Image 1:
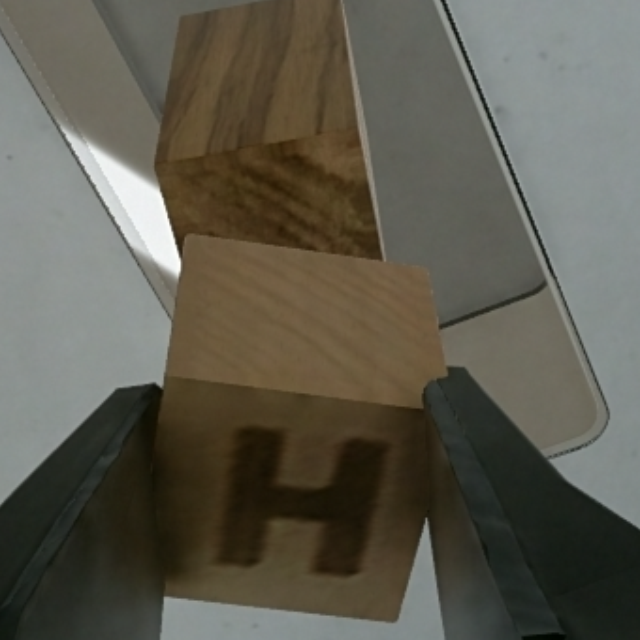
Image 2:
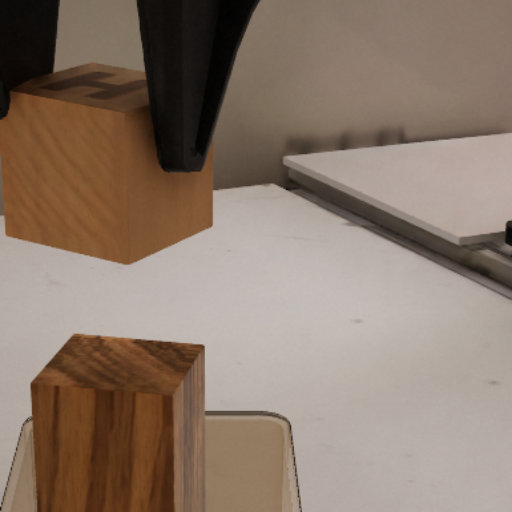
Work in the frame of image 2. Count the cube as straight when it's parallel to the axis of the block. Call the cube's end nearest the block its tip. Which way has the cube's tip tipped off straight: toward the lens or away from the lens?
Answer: Away from the lens, by 2°.
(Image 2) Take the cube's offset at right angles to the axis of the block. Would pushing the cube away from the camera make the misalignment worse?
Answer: Yes
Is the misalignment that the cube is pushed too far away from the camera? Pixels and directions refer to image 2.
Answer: Yes
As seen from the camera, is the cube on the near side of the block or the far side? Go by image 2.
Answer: far
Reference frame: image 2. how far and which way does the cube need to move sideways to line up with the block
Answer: 1.1 mm right
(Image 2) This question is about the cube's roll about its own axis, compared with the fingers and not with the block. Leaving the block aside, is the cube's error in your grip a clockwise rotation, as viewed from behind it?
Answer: Yes
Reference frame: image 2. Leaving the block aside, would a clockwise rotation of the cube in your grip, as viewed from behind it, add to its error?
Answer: Yes
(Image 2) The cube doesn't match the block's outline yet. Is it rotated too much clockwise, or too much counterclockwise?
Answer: It's rotated too much clockwise.
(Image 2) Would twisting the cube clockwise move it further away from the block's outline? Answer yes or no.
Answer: Yes
